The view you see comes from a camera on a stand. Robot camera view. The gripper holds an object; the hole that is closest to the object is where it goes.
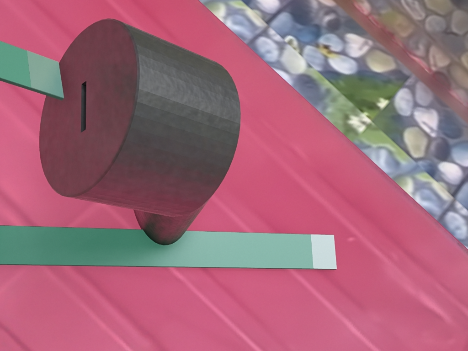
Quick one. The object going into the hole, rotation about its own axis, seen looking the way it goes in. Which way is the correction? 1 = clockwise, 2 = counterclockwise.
1
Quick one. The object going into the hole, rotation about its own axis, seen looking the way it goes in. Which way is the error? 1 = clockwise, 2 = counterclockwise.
2
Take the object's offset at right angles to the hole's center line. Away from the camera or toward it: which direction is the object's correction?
Toward the camera.
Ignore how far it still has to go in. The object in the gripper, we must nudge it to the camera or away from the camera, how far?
To the camera, 7.2 mm.
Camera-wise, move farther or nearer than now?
Nearer
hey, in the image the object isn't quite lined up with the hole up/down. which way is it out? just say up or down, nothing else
up
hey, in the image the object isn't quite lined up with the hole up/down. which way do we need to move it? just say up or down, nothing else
down
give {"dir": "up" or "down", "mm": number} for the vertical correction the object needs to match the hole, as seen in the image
{"dir": "down", "mm": 6.6}
